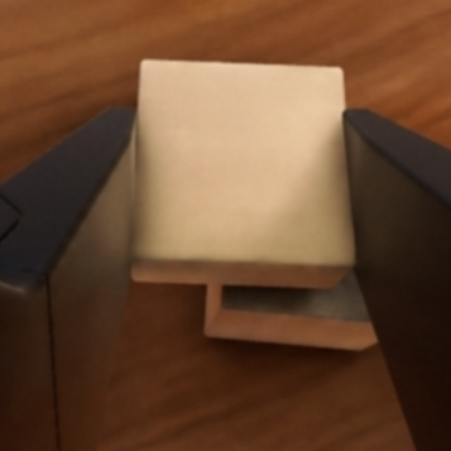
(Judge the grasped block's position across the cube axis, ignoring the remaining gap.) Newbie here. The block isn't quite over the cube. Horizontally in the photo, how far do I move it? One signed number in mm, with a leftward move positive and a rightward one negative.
-13.4 mm
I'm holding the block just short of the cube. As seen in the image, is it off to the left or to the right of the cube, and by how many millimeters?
To the left, 13.4 mm
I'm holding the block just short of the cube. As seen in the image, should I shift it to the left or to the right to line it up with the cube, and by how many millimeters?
To the right, 13.4 mm
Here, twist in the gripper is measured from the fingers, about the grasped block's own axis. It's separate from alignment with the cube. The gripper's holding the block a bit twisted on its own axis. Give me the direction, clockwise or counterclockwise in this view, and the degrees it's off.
Clockwise, 2°
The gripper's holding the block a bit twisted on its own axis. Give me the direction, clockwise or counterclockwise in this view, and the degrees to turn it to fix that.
Counterclockwise, 2°
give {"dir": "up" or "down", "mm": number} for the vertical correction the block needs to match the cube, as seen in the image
{"dir": "down", "mm": 3.8}
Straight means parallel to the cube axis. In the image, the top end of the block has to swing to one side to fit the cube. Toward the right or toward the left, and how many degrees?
Toward the right, 3°
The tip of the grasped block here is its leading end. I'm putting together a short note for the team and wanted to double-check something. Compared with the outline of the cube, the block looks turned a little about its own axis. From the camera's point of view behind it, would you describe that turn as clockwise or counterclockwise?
Counterclockwise
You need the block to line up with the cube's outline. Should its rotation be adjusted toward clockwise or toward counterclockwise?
It should be adjusted toward clockwise.
